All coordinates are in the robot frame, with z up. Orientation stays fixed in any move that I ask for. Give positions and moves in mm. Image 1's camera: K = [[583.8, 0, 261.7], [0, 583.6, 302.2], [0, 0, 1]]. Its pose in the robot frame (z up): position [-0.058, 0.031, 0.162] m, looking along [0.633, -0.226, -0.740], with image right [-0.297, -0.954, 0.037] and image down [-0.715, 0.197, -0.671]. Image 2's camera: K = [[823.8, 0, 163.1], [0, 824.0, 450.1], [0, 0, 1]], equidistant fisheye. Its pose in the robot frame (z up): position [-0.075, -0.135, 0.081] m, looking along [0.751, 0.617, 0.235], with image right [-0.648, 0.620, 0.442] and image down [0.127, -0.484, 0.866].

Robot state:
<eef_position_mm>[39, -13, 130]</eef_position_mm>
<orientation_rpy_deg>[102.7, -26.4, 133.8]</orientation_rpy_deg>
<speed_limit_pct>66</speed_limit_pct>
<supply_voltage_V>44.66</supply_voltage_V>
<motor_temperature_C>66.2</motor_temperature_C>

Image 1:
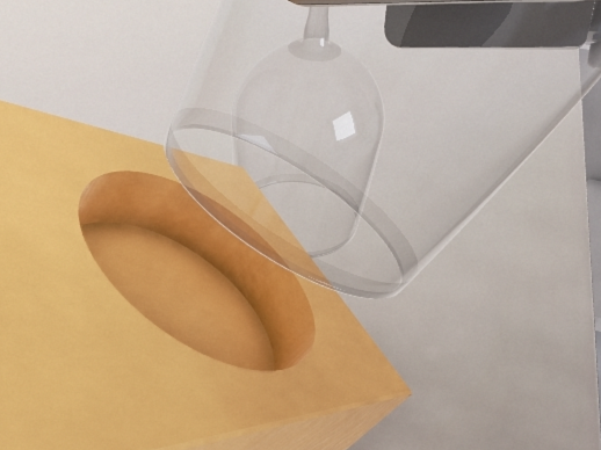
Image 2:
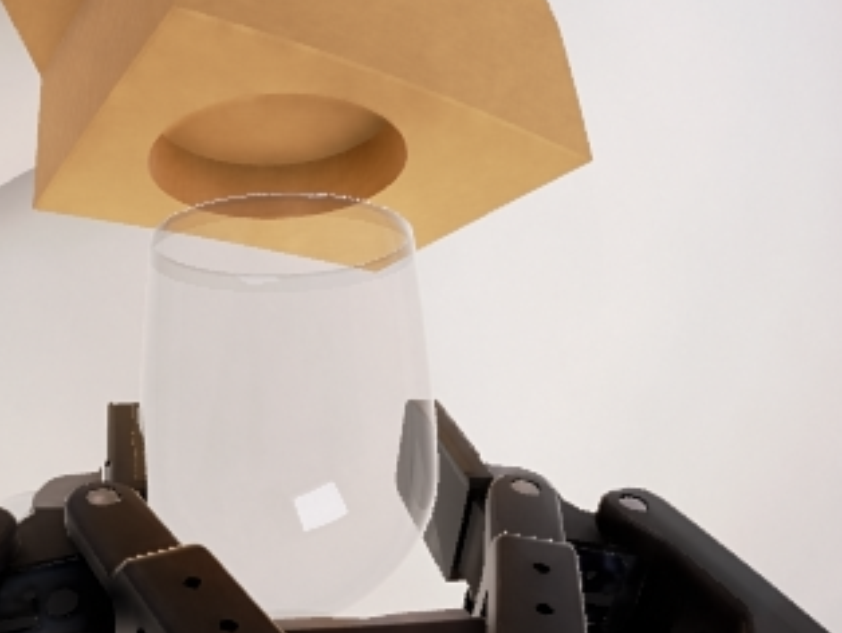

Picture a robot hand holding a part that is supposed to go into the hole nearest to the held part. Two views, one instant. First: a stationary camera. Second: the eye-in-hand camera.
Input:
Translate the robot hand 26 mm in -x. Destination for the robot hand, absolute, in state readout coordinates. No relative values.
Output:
[13, -13, 130]
